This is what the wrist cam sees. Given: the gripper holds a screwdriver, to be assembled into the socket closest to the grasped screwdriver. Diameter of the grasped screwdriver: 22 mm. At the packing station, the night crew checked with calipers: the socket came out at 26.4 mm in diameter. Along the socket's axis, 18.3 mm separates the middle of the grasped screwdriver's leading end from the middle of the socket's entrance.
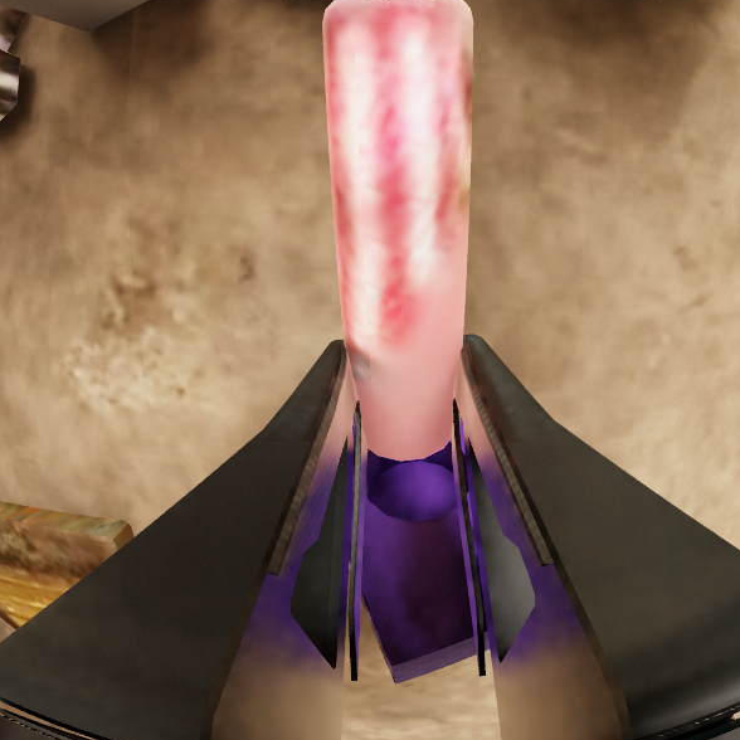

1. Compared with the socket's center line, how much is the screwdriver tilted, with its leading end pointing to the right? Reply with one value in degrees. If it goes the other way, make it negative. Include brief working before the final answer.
Leading end at [405, 429]
50 mm back along its center line: [401, 210]
If it were straight, that would be at [397, 221]
The difference has a component of 4.0 px to the right
At about 6.35 px/mm, that's 4.0 / 6.35 = 0.6 mm
Its rear end leans asin(0.6 / 50) = 1° that way, so its leading end points to the left
So: -1

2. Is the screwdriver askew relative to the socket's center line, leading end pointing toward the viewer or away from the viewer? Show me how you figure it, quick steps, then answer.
Leading end at [405, 429]
50 mm back along its center line: [401, 210]
If it were straight, that would be at [397, 221]
The difference has a component of 12.1 px away from the viewer
At about 3.0 px/mm, that's 12.1 / 3.0 = 4.0 mm
Its rear end leans asin(4.0 / 50) = 5° that way, so its leading end points toward the viewer
So: toward
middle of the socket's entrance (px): [416, 474]
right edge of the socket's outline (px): [472, 472]
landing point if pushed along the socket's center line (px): [407, 475]
